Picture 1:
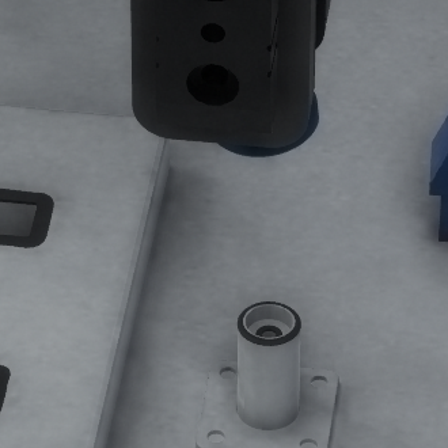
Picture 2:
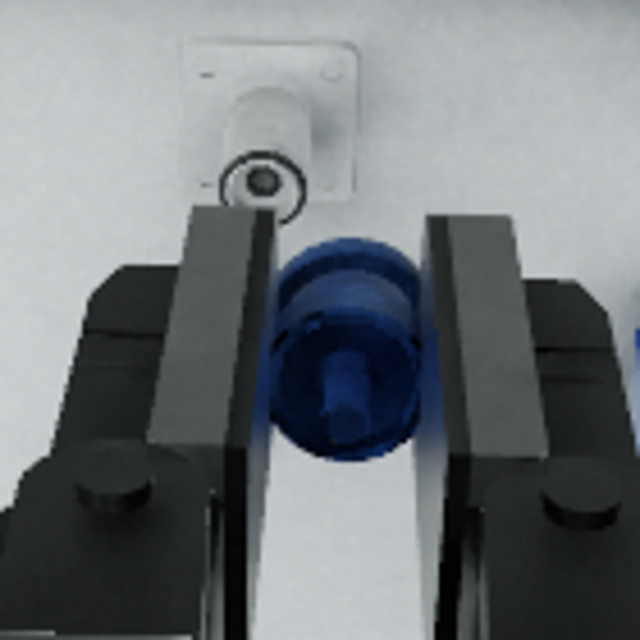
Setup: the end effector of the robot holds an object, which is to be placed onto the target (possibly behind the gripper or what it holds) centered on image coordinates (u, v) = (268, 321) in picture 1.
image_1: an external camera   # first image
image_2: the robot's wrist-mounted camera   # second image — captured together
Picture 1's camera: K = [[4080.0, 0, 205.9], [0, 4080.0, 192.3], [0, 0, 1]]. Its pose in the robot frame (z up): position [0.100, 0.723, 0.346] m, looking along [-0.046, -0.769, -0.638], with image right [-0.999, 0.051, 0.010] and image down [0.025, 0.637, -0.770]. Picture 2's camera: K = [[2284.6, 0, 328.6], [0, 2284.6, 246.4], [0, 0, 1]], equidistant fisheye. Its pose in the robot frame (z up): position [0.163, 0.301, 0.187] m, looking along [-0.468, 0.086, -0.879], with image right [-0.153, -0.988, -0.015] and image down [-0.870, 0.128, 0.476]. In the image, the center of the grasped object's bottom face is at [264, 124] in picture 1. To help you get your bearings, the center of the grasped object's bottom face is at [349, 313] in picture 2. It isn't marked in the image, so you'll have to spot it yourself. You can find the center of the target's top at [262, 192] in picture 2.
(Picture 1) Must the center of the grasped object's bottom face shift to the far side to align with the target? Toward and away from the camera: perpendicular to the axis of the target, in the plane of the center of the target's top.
no

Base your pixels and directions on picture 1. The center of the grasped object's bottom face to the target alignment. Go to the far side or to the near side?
near side

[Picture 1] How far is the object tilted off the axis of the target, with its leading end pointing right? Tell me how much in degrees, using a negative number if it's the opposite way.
+7.7

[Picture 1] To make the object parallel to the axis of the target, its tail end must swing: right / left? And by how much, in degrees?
right, 7.7 degrees

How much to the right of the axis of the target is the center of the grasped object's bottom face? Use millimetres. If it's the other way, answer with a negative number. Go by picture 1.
-1.2

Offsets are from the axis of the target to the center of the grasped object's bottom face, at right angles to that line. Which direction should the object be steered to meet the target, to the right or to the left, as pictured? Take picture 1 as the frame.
It should be steered to the right.

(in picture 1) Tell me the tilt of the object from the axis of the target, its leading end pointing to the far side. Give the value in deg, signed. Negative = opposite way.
-0.7
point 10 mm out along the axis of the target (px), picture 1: [270, 262]
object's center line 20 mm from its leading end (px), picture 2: [347, 413]
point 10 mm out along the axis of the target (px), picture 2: [258, 242]
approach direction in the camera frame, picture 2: [0.02, -0.48, 0.88]
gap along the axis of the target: 25.9 mm
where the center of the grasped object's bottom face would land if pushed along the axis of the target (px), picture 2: [351, 174]
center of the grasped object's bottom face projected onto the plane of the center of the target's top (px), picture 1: [260, 278]
